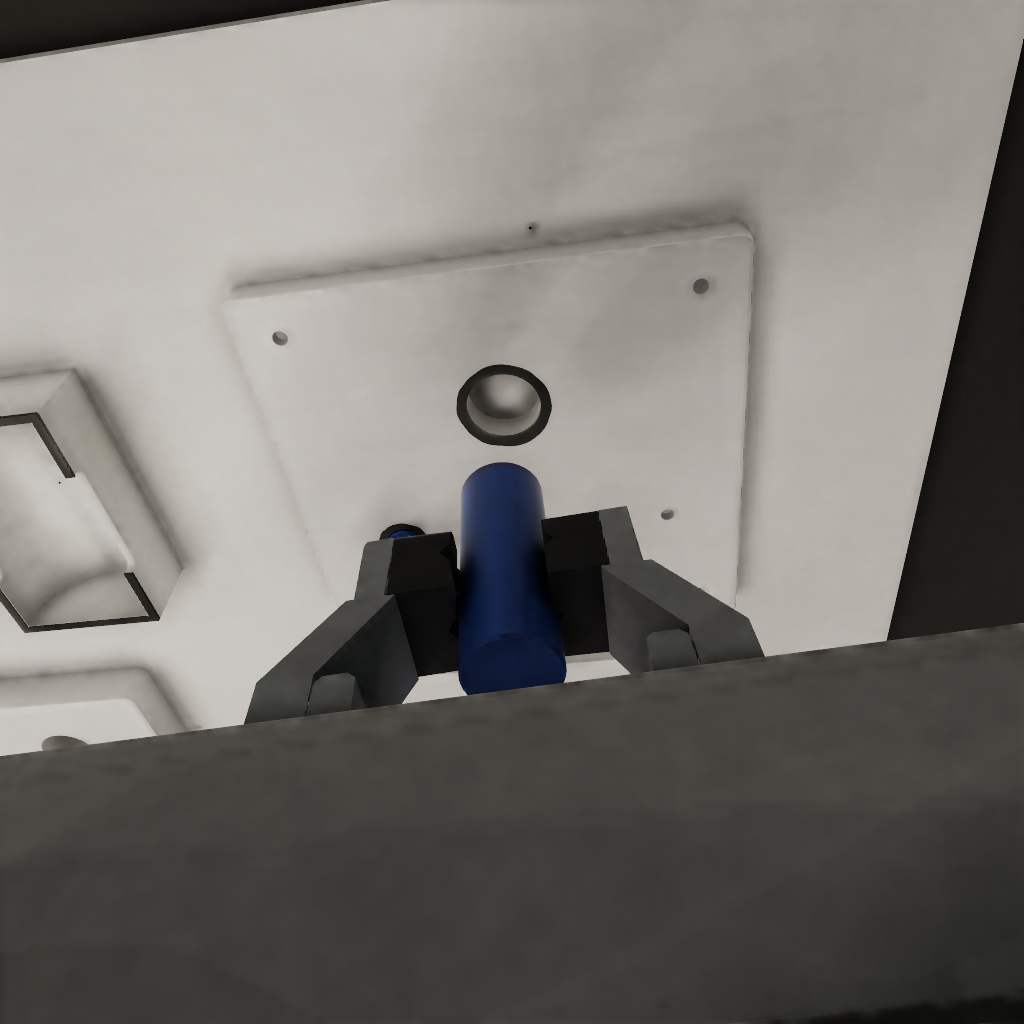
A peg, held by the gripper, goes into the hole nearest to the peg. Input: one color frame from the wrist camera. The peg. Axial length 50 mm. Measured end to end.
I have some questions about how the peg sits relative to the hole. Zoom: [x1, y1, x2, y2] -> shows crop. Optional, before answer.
[180, 330, 730, 880]
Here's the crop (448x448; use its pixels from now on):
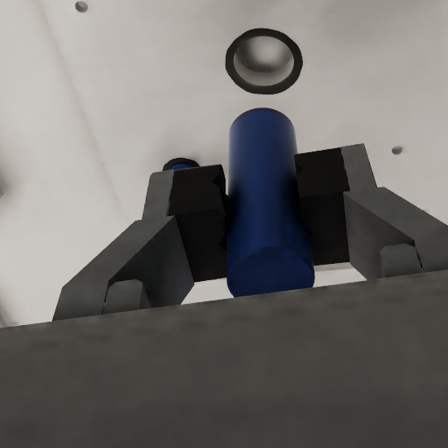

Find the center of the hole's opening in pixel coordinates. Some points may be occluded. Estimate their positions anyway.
(263, 62)

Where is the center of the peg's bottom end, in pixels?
(261, 135)

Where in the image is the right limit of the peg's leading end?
(295, 135)

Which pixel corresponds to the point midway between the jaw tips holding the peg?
(262, 180)

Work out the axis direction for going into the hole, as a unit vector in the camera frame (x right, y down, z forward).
[0.01, -0.64, 0.77]

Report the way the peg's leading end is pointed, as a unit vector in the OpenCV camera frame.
[-0.04, -0.56, 0.83]

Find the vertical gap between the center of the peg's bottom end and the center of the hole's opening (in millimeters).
33.1 mm

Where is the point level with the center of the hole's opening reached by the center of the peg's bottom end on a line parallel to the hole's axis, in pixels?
(263, 62)

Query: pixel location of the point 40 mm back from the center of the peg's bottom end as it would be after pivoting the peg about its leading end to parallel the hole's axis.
(258, 261)

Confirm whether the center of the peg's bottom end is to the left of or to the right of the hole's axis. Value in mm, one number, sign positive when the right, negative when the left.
0.1

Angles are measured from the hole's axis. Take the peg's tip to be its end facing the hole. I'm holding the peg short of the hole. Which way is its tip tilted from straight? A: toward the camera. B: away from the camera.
B

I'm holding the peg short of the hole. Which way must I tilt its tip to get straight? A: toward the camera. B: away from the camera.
A

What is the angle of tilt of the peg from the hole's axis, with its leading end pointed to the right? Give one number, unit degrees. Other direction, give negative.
-3

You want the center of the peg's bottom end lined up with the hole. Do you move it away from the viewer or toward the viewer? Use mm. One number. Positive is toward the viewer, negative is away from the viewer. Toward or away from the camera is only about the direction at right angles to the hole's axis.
-0.2
